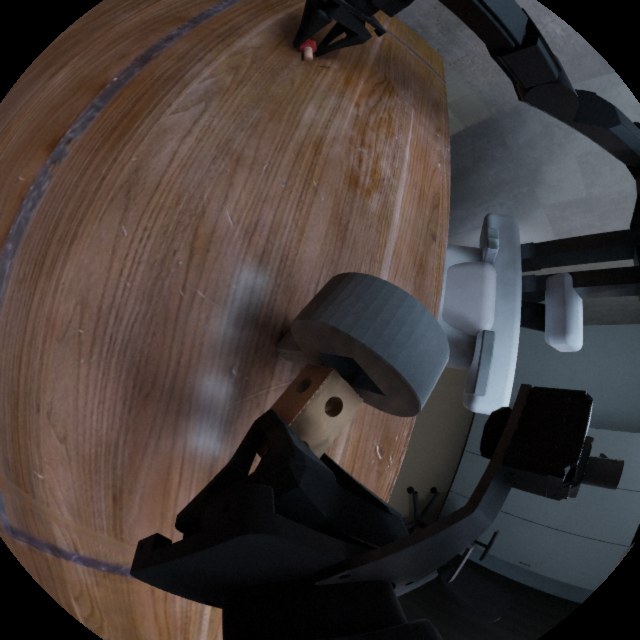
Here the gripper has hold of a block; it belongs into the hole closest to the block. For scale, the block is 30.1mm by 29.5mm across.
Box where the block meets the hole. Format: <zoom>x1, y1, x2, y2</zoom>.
<zoom>270, 310, 420, 460</zoom>
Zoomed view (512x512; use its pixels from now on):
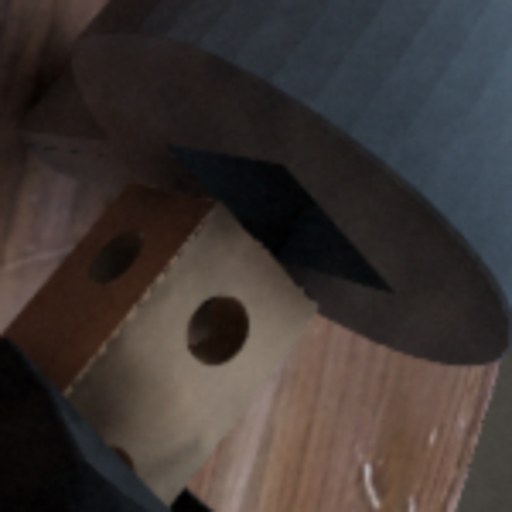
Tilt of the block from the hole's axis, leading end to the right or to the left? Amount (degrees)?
0°
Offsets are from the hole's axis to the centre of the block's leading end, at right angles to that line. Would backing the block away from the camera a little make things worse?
Yes
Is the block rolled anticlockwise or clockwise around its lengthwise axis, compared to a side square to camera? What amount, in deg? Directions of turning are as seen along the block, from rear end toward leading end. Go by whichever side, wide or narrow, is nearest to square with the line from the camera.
clockwise, 33°
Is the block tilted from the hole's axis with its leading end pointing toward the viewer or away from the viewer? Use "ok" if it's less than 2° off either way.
ok
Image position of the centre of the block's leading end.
(223, 242)
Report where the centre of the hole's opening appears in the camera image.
(276, 217)
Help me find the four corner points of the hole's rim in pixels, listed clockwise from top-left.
(163, 143), (282, 164), (397, 294), (272, 257)
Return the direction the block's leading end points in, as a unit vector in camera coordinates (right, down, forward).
[0.61, -0.70, 0.38]
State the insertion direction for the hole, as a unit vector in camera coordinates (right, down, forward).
[0.60, -0.71, 0.37]
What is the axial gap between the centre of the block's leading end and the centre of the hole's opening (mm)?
3.0 mm
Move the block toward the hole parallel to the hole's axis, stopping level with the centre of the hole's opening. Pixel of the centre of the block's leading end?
(233, 228)
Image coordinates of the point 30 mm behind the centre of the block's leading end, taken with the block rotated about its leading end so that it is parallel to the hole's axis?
(118, 376)
